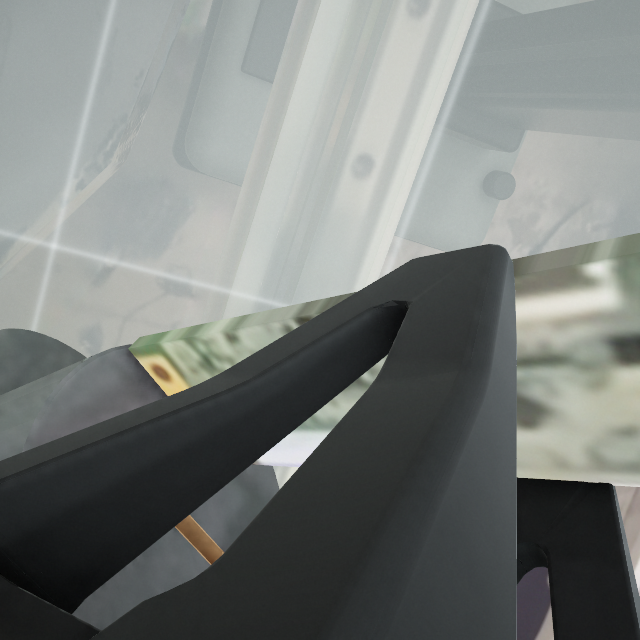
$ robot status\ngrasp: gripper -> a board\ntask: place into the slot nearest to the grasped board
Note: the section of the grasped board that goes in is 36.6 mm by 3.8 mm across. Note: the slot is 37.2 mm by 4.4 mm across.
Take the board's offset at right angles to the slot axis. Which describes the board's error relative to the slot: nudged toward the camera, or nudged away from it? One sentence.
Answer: It's nudged away from the camera.

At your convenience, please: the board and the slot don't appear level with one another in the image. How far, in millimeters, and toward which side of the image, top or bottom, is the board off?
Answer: Toward the top, 24.3 mm

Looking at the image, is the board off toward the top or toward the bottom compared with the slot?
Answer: It's off toward the top of the image.

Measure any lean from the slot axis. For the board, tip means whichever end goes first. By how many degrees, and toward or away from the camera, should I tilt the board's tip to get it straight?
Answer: 16 degrees, toward the camera.

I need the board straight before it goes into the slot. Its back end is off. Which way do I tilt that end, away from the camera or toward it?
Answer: Away from the camera.

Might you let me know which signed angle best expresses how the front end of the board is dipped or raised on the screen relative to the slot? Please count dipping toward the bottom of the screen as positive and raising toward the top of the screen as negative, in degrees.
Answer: -11°

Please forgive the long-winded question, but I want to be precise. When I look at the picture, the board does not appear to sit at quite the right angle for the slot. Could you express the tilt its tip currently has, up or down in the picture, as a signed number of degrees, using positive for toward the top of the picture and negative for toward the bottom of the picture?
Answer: +11°

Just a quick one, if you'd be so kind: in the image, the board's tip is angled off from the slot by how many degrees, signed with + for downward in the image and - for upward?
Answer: -11°
